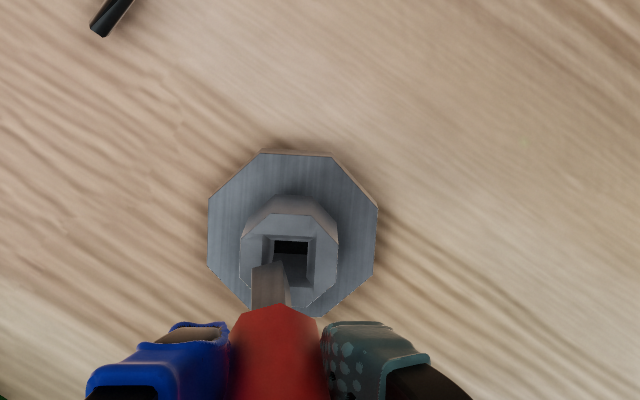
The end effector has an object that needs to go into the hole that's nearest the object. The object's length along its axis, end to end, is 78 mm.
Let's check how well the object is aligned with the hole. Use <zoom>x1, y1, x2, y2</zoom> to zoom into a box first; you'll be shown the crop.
<zoom>190, 210, 360, 380</zoom>
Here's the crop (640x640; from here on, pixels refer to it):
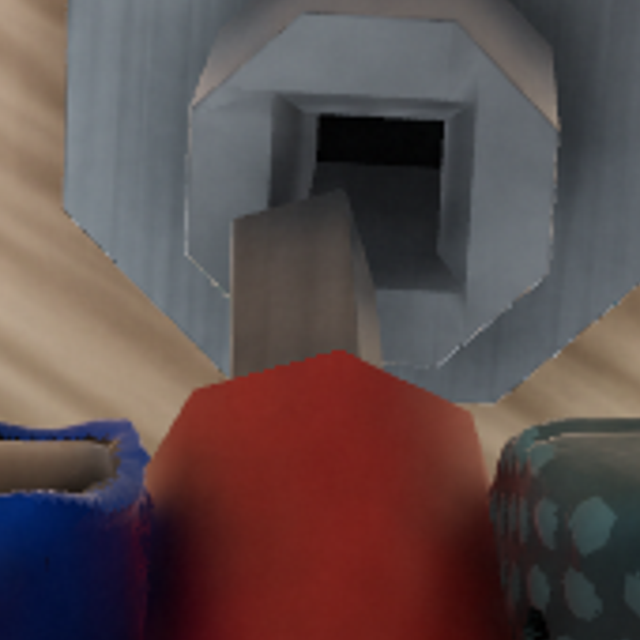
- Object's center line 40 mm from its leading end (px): [319, 575]

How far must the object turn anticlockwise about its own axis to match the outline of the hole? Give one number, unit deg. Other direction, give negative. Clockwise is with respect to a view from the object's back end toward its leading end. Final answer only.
-18.2

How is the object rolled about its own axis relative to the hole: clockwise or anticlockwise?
Anticlockwise
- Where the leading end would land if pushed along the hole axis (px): [303, 237]

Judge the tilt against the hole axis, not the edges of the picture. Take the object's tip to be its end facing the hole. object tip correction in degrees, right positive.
5.8

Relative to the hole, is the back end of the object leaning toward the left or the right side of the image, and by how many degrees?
Toward the right side, 5.8 degrees
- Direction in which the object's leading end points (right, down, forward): [-0.09, -0.33, 0.94]
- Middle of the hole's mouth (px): [370, 192]

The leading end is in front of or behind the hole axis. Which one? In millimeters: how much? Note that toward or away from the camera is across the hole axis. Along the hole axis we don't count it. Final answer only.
Behind, 3.8 mm

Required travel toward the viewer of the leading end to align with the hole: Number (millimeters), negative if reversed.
+3.8

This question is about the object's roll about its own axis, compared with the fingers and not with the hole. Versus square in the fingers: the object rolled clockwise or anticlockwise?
Anticlockwise
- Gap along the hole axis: 1.0 mm

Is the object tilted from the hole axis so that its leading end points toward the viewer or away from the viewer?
Toward

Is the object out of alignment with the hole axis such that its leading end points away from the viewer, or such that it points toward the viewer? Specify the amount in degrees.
Toward, 4.5°
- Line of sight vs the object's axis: 25.0°
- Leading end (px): [302, 242]
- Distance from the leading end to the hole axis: 5.3 mm
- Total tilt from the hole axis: 7.3°
